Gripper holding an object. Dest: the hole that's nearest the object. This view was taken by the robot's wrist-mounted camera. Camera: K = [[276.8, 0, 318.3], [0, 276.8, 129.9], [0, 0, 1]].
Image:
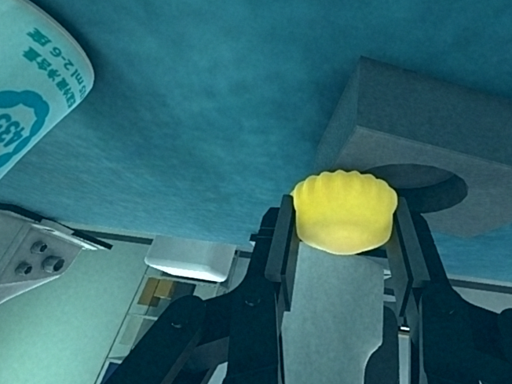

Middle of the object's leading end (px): (342, 196)
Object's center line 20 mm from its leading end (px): (343, 242)
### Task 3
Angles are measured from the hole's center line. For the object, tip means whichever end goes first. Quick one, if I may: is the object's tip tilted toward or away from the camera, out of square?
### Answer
Away
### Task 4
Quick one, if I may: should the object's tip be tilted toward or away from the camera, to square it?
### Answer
Toward
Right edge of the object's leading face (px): (394, 195)
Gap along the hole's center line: 2.7 mm
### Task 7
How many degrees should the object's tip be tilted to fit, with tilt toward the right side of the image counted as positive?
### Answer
6°
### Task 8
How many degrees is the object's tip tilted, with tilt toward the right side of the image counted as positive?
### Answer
-6°
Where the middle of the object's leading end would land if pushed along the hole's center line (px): (343, 190)
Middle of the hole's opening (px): (404, 192)
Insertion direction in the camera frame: [0.13, -0.80, 0.59]
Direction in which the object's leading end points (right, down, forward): [0.05, -0.74, 0.67]
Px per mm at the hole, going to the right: 2.4
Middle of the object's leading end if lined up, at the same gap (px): (404, 198)
